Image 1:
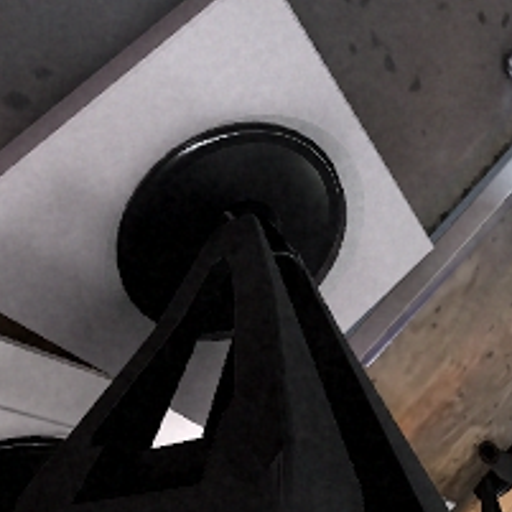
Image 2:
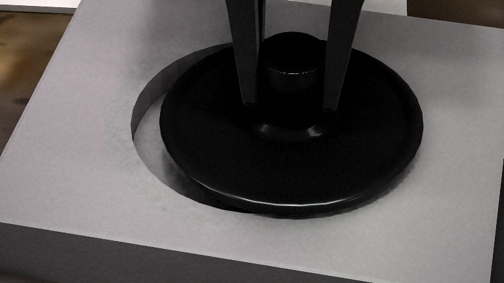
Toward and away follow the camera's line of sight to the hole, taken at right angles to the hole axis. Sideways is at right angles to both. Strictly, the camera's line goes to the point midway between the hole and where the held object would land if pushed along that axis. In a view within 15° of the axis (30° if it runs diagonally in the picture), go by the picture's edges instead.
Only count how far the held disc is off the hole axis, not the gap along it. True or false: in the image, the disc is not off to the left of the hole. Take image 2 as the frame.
True
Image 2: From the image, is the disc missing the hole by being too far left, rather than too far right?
No
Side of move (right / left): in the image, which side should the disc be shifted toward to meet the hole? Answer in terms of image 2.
Left
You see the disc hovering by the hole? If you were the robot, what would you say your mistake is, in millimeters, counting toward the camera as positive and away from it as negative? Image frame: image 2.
+2.2 mm
